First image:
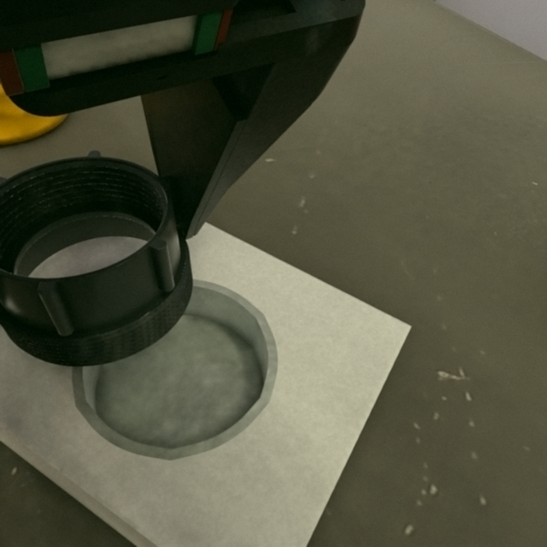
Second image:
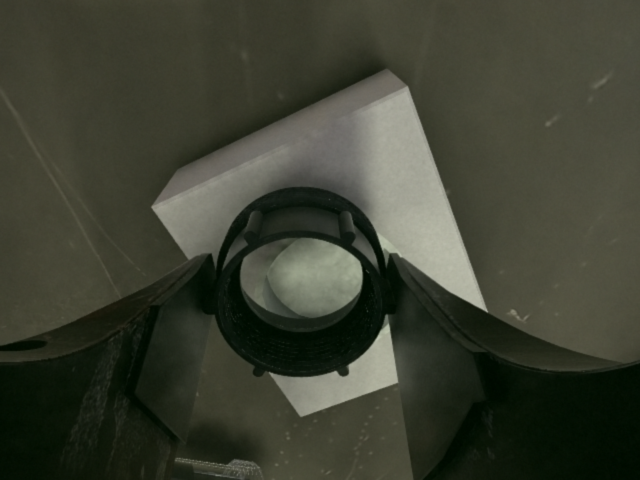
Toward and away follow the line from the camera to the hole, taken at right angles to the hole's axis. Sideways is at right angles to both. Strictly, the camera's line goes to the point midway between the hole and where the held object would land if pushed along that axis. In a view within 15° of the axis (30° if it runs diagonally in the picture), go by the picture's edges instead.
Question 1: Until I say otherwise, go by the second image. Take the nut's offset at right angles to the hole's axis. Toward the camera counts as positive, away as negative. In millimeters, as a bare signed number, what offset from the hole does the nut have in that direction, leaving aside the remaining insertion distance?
25.5
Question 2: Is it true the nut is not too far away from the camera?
Yes
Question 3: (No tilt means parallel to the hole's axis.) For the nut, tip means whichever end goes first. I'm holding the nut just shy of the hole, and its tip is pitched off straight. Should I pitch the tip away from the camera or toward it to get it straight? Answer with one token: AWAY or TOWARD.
TOWARD
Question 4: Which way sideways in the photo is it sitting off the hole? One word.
left
